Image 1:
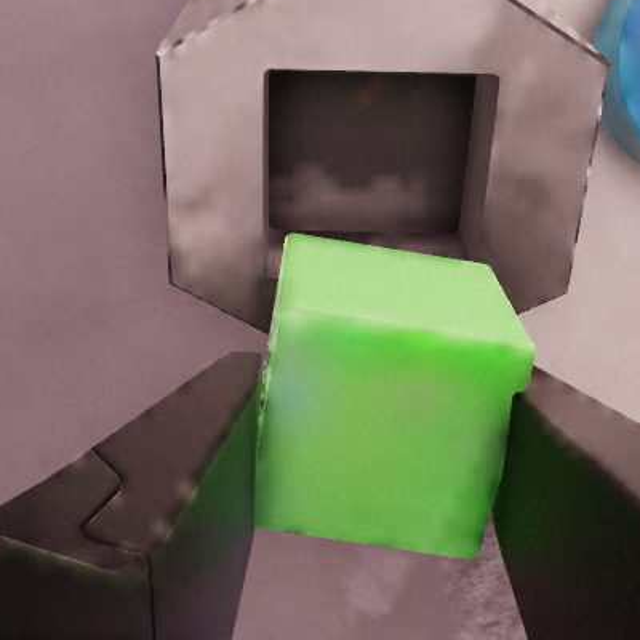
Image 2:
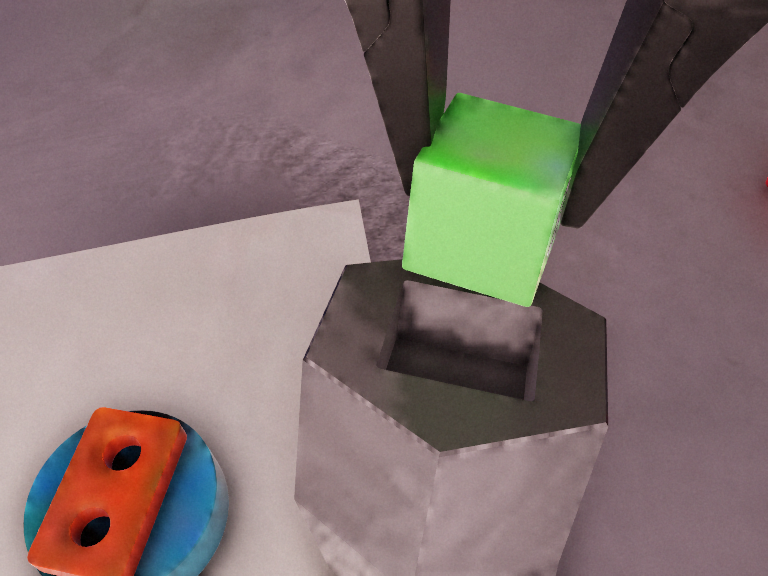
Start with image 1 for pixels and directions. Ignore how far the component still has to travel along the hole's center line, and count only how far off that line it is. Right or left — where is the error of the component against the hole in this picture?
Left

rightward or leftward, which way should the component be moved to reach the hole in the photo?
rightward

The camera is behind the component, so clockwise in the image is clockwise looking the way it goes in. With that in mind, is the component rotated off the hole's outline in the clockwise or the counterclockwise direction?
It's rotated off in the clockwise direction.

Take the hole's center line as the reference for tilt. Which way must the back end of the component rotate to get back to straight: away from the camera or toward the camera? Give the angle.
Away from the camera, 7.9°

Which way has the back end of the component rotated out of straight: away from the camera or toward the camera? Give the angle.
Toward the camera, 7.9°

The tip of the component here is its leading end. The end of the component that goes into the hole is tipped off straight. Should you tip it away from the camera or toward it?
toward

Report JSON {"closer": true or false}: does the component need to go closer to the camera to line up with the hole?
{"closer": true}

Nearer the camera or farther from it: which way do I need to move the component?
Nearer the camera.

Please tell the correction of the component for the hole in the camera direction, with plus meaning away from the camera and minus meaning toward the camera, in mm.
-19.4 mm

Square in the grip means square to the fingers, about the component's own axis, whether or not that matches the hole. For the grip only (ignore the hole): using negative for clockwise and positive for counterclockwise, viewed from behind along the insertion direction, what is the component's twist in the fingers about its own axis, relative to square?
-8.3°
